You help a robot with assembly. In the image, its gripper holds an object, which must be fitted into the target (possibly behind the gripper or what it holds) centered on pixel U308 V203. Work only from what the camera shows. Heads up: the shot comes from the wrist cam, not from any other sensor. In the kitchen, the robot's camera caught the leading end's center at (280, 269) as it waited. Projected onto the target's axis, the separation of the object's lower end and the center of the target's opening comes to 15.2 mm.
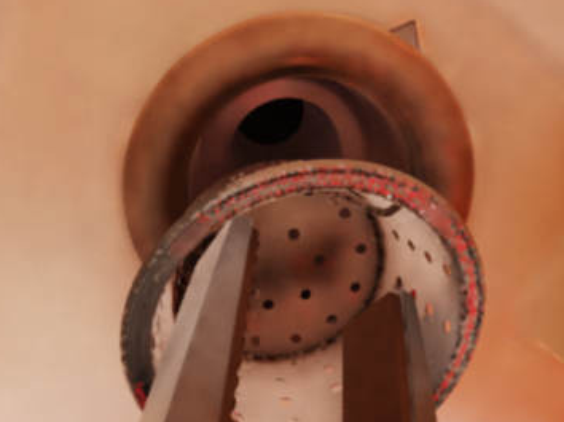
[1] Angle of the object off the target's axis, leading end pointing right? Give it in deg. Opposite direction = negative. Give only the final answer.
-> -6.7
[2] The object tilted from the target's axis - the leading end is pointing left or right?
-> left
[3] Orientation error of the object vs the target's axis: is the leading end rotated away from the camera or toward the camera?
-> away
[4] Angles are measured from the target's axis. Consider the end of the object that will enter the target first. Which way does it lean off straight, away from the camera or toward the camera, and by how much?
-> Away from the camera, 2.2°
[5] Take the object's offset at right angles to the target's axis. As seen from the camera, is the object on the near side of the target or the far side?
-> far
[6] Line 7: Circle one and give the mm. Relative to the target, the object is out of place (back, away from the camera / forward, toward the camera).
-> Back, away from the camera, 10.9 mm
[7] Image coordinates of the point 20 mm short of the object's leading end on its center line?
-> (296, 303)
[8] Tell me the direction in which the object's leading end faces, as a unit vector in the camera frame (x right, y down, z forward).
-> [-0.23, -0.30, 0.93]
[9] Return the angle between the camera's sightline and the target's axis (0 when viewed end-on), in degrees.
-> 22.3
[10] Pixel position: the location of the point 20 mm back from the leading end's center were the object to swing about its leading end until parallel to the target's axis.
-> (287, 308)
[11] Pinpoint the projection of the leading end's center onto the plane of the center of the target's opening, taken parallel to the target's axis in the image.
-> (275, 246)
